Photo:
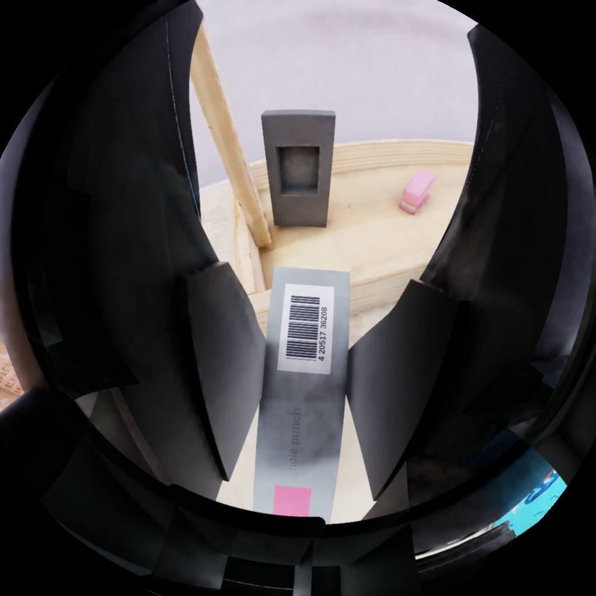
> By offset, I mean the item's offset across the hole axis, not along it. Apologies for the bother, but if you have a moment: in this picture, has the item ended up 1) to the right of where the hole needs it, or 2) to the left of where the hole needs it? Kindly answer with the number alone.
1
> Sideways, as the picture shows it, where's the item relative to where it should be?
Too far right
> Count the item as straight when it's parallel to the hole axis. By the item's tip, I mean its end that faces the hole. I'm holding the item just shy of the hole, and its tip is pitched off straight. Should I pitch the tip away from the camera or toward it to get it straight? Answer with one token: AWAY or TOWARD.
AWAY
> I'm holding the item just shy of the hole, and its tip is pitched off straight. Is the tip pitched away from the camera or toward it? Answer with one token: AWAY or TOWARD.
TOWARD
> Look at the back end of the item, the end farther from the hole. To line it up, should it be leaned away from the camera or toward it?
Toward it
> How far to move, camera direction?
2.1 mm away from the camera.
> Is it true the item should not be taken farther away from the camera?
No
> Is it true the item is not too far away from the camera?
Yes
